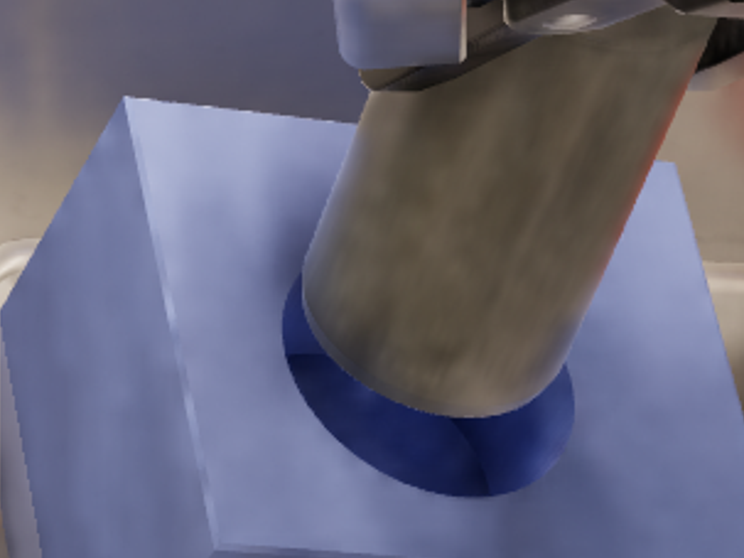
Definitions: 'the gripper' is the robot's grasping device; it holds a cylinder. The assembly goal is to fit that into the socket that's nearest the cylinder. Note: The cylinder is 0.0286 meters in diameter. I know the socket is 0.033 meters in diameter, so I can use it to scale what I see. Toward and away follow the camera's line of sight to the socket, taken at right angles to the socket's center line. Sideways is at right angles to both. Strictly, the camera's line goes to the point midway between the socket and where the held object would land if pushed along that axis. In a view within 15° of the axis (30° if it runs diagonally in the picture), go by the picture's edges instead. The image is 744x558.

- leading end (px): (428, 326)
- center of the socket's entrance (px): (429, 365)
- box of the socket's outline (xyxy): [282, 238, 574, 497]
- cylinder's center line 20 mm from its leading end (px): (488, 182)
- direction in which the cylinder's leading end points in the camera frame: [-0.34, 0.70, 0.62]
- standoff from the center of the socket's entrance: 5.2 mm
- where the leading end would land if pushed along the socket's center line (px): (408, 355)

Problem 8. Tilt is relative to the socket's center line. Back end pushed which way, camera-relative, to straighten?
Toward the camera.

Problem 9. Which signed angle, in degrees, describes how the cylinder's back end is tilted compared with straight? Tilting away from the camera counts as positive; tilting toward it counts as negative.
+6°
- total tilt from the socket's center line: 11°
